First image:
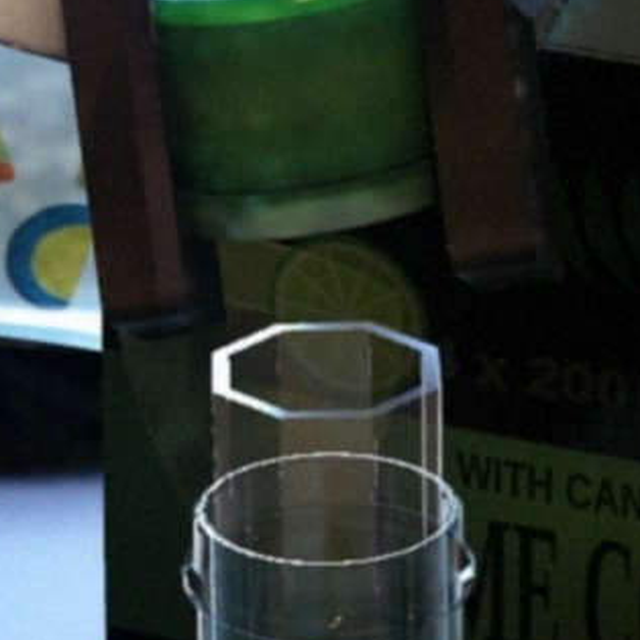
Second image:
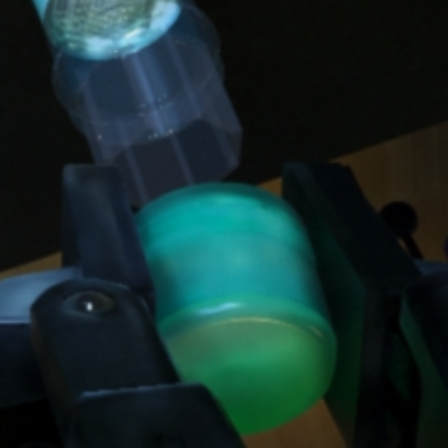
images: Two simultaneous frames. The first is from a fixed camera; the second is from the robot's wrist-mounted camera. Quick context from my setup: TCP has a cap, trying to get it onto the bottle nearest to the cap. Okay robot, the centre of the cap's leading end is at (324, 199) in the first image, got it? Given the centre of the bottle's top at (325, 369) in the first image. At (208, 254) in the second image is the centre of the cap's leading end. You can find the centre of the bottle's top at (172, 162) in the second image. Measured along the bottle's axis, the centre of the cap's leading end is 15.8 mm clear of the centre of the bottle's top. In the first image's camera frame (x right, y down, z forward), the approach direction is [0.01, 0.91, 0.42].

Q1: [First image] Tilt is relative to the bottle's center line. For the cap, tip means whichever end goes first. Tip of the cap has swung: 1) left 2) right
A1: 2
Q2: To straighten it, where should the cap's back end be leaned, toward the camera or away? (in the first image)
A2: It should be leaned toward the camera.
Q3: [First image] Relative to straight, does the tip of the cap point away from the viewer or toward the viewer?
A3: toward
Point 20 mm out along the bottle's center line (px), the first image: (322, 154)
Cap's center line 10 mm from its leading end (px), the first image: (305, 85)
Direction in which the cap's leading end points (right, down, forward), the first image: [0.16, 0.96, 0.24]
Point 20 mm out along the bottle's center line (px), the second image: (217, 281)
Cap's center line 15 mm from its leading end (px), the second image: (228, 342)
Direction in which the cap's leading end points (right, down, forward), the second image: [-0.01, -0.63, 0.77]
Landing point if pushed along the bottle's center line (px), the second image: (173, 162)
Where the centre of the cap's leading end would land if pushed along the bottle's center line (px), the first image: (327, 369)
